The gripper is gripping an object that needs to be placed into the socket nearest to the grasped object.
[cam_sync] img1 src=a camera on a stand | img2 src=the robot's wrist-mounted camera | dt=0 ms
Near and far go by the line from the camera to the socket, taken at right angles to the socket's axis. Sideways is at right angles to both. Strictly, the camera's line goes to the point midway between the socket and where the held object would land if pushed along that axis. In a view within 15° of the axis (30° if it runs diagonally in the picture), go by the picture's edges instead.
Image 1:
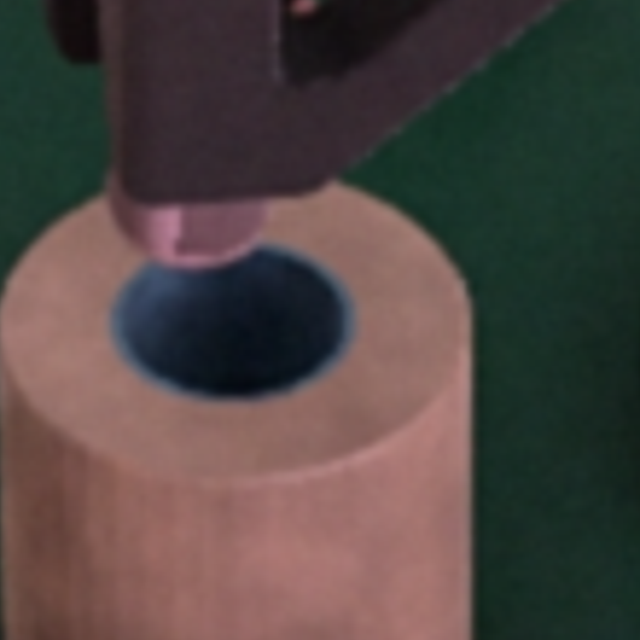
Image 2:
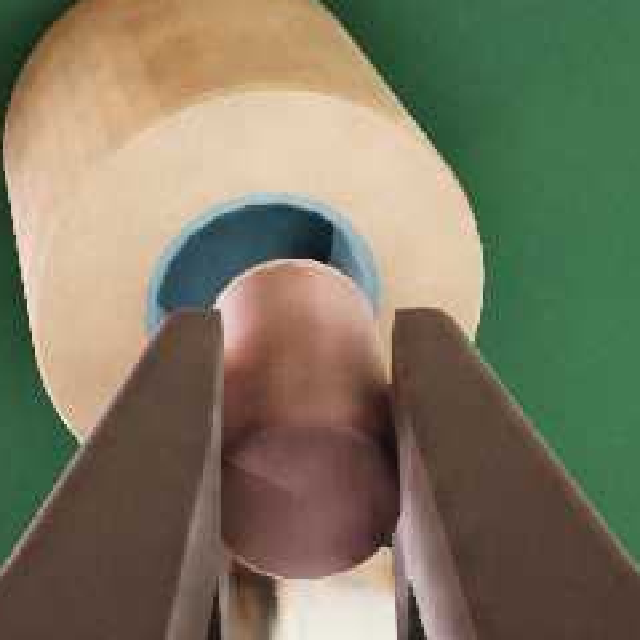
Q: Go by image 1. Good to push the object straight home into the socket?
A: No. Tilt the object's rear end 5° to the left and 8° further from the camera, pivoting on its leading end. Shift the object 2.9 mm to the right. Then slide it straight in.
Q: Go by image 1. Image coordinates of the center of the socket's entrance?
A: (233, 320)
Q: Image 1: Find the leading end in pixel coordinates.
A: (187, 213)
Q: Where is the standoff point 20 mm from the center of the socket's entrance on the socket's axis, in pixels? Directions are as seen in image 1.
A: (229, 90)
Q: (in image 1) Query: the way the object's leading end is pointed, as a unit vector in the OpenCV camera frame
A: [-0.08, 0.62, 0.78]
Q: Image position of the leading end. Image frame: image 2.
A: (291, 330)
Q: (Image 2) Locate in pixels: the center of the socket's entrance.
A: (263, 304)
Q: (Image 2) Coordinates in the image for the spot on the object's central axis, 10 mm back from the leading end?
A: (298, 413)
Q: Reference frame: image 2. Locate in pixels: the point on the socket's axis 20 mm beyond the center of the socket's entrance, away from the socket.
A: (326, 450)
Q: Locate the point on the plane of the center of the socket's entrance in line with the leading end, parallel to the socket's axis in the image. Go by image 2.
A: (260, 262)
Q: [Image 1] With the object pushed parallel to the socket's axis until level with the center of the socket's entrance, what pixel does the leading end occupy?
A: (189, 334)
